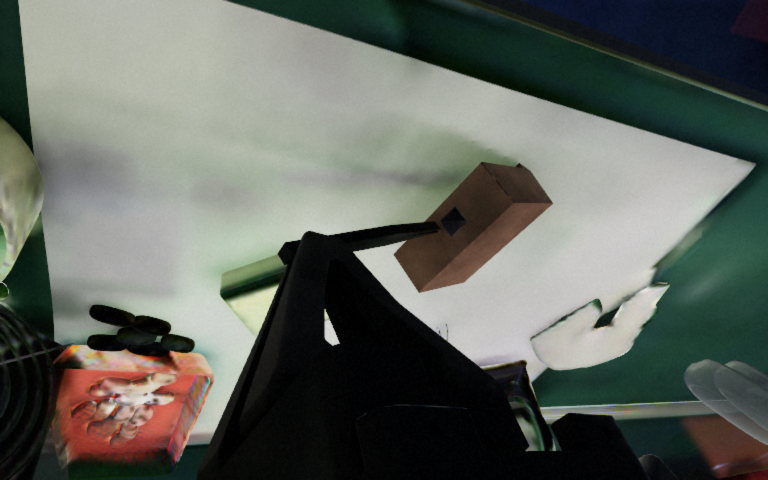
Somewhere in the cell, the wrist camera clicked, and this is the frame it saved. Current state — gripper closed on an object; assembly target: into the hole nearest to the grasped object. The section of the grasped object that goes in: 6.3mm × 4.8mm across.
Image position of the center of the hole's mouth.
(453, 221)

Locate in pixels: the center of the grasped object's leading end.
(436, 226)

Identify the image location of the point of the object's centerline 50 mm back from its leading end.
(368, 238)

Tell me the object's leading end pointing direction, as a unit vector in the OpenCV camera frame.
[0.62, -0.12, 0.78]

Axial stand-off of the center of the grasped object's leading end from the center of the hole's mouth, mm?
2 mm

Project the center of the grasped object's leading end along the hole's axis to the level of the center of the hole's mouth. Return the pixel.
(438, 226)

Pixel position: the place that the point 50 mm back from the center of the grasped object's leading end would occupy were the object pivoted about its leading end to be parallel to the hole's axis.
(366, 230)

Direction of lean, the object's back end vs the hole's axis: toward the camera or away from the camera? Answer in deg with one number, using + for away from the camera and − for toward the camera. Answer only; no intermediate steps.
-1

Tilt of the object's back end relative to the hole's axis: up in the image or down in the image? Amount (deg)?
down, 4 degrees

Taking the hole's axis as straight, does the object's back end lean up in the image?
no

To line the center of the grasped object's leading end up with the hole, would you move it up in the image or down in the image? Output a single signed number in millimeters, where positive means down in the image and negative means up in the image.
-2

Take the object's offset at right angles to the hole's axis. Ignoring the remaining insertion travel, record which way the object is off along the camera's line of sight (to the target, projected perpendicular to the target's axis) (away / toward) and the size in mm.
Away, 8 mm

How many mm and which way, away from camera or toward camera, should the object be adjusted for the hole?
8 mm toward the camera.
